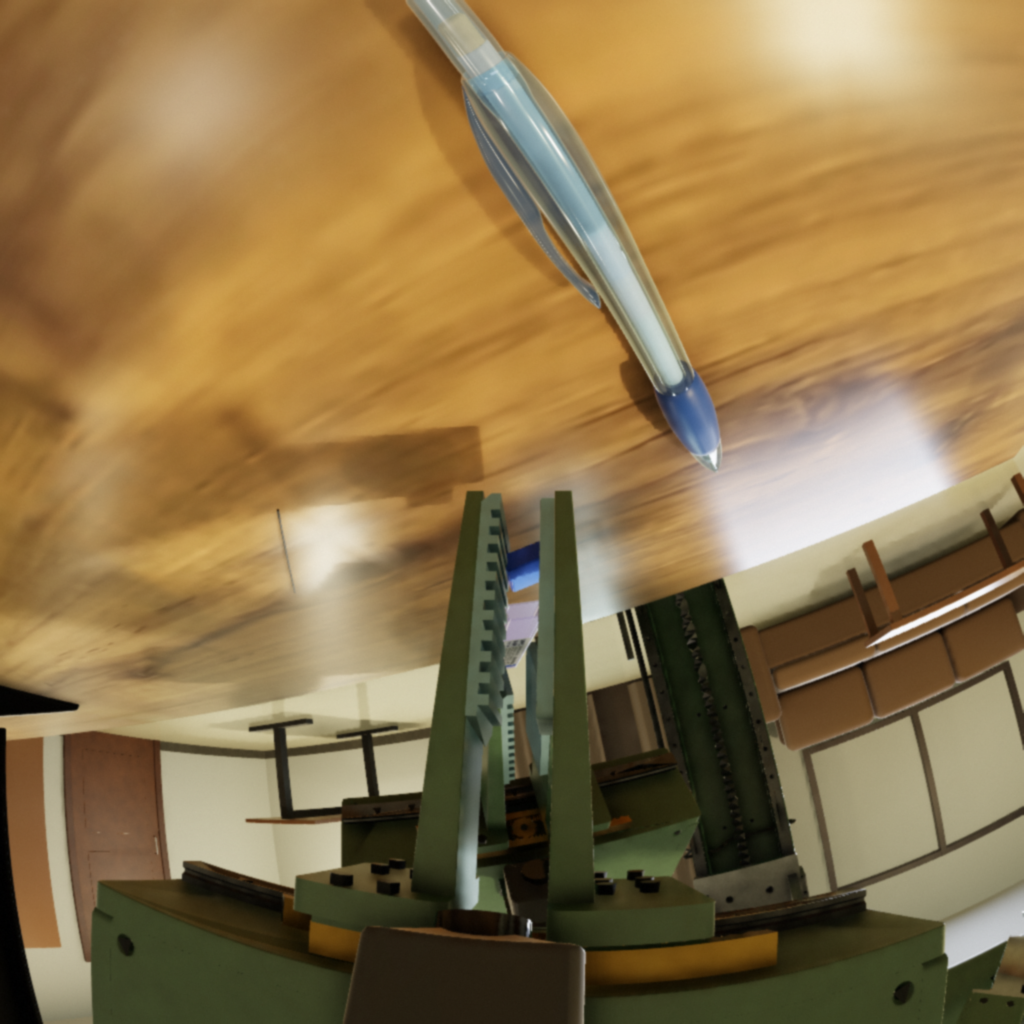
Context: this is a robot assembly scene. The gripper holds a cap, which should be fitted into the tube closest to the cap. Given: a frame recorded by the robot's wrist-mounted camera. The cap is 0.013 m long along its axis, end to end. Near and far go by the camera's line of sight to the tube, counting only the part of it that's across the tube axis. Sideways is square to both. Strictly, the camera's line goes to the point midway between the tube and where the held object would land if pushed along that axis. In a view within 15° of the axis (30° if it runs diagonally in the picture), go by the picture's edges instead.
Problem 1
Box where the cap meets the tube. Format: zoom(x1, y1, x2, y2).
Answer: zoom(470, 510, 590, 630)
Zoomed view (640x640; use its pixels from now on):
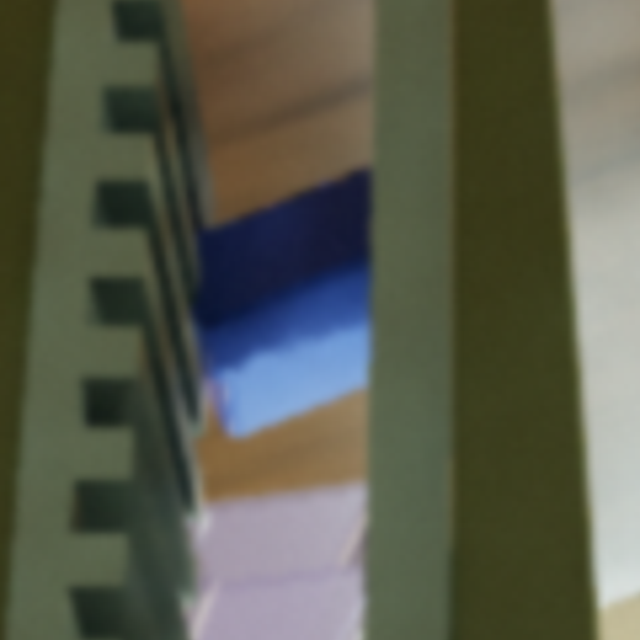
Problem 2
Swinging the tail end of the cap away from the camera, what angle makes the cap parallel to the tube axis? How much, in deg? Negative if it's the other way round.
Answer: -4
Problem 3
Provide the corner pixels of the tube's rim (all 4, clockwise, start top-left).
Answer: (196, 512), (384, 487), (398, 558), (209, 584)
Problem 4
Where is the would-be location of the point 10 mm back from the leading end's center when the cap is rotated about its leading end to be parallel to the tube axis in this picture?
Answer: (334, 300)
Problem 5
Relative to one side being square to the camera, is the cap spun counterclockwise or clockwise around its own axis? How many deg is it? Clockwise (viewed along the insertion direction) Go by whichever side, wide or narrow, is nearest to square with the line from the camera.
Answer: 18° counterclockwise
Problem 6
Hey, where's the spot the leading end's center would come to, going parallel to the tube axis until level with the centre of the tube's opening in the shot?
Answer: (288, 426)
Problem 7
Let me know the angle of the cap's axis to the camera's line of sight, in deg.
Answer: 29
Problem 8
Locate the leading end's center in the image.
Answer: (305, 379)
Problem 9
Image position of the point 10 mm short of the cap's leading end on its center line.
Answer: (293, 273)
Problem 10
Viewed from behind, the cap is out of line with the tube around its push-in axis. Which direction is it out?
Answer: Counterclockwise
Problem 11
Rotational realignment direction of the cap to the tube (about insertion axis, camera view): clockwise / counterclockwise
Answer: clockwise
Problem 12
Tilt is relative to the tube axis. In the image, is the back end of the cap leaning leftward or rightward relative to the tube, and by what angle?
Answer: Leftward, 12°
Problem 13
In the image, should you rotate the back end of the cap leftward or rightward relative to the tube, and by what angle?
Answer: Rightward, 12°
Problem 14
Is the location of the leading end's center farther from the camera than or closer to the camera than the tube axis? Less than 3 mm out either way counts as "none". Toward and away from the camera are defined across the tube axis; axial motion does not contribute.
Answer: Farther
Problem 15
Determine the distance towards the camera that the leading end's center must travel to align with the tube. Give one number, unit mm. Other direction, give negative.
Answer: +5.2
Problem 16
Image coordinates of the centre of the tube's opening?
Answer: (297, 535)
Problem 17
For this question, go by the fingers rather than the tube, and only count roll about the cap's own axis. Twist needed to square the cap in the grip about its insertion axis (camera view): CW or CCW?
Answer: CW
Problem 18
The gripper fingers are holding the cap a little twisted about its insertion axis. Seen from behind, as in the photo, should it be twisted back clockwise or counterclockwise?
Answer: Clockwise
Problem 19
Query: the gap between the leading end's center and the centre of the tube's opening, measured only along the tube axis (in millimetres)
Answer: 6.7
